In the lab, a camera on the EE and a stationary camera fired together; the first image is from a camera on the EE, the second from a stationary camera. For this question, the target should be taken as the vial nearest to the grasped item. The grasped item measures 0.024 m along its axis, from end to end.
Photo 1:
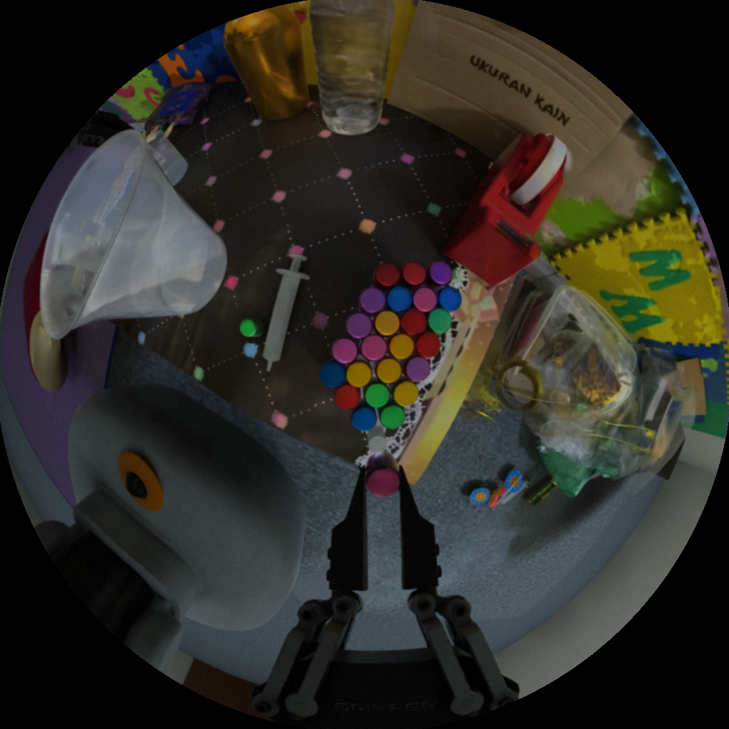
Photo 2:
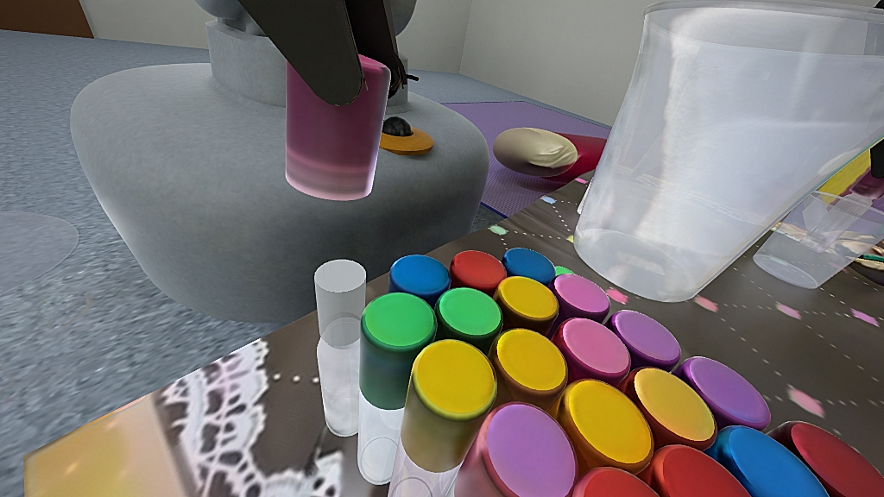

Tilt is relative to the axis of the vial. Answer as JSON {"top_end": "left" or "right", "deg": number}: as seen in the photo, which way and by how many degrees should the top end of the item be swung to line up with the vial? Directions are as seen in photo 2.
{"top_end": "left", "deg": 6.8}
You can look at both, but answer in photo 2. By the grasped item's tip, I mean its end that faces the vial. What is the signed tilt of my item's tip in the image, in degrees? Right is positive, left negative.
-6.8°
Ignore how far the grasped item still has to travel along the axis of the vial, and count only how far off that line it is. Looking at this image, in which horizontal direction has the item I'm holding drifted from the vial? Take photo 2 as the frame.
To the left.
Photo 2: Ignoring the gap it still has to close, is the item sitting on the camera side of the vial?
No
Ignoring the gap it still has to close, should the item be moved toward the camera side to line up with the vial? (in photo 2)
Yes
